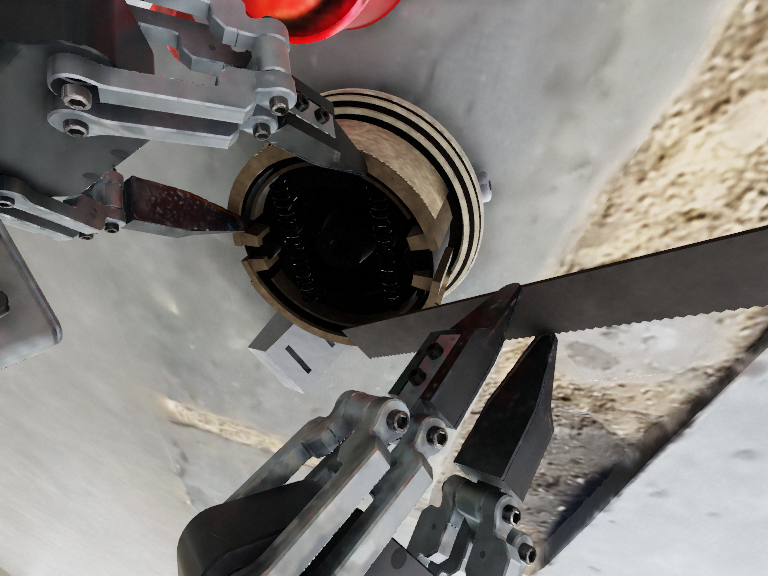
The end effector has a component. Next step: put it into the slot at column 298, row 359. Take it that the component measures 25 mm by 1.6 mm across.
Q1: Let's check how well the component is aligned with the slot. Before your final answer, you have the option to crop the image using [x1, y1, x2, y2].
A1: [240, 180, 500, 440]
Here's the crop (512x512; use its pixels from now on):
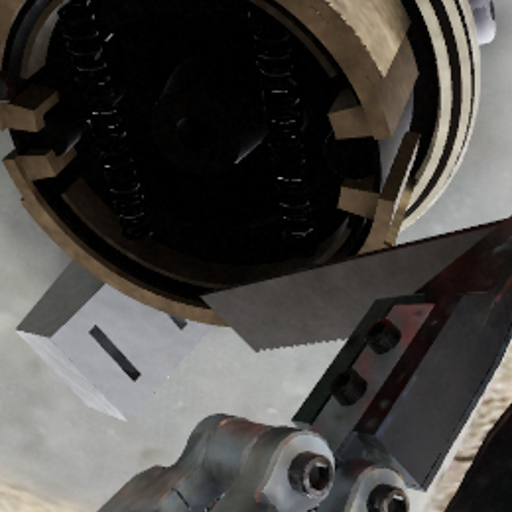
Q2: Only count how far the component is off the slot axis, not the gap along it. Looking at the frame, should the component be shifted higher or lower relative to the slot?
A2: Lower
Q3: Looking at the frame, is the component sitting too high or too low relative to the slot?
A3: Too high
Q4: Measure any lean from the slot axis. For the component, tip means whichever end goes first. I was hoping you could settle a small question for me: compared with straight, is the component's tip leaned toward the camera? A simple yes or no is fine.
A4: Yes
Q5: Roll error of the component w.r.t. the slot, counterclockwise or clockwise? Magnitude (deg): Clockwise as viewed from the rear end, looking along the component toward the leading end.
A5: counterclockwise, 4°
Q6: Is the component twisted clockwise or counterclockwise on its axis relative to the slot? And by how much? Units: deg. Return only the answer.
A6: counterclockwise, 4°
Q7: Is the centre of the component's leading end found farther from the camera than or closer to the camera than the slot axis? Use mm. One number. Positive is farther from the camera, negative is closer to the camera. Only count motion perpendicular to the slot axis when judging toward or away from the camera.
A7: -6
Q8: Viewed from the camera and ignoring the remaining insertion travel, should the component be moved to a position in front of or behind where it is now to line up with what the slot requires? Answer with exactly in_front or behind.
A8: behind
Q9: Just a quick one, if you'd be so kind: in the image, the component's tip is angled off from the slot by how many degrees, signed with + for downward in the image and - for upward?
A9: +10°
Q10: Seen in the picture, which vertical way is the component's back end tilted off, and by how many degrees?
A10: Up, 10°
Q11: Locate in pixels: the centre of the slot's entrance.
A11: (115,353)
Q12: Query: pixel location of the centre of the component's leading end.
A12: (229,322)
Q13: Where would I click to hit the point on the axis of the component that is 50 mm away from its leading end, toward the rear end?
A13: (348,300)
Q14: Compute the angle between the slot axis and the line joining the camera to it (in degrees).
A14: 24°
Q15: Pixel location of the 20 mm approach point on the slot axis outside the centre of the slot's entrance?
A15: (137,359)
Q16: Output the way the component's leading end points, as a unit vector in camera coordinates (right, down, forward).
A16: [-0.63, 0.21, 0.75]
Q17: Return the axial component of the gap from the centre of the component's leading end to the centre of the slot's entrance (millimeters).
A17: 87 mm
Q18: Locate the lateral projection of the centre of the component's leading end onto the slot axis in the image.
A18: (234,382)
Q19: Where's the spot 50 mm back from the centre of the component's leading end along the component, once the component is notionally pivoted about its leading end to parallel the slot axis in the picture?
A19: (336,335)
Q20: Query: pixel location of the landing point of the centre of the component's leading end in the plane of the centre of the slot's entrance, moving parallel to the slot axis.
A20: (111,308)
